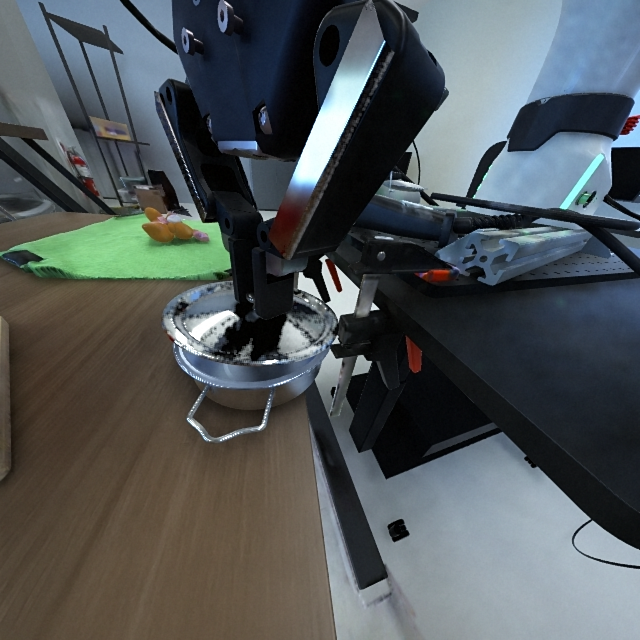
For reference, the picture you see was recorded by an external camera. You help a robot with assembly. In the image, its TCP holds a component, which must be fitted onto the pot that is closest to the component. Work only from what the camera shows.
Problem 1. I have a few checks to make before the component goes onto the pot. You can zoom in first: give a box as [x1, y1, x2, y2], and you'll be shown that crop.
[80, 180, 420, 520]
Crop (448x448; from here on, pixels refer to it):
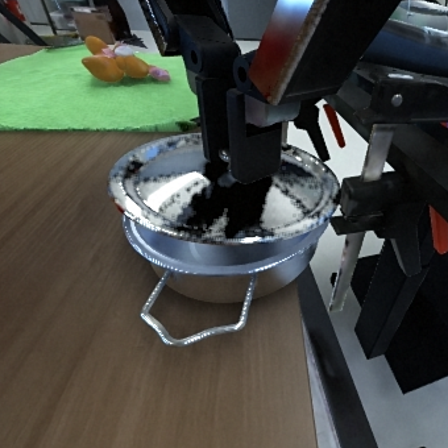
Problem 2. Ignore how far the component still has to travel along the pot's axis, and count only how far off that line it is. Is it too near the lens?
Yes
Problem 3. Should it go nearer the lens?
No
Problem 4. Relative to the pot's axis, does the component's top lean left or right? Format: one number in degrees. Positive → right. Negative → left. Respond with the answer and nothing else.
7
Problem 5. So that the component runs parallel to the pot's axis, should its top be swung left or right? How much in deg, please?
7° left
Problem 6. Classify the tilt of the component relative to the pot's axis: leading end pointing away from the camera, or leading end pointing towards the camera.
towards
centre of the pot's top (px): [236, 192]
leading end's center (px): [237, 177]
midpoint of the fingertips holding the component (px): [240, 163]
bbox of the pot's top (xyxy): [121, 146, 333, 275]
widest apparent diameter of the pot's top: 213 px
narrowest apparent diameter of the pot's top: 127 px
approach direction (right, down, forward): [-0.10, 0.81, 0.57]
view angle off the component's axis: 61°
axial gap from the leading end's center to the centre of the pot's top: 12 mm
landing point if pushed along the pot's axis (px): [239, 197]
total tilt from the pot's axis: 8°
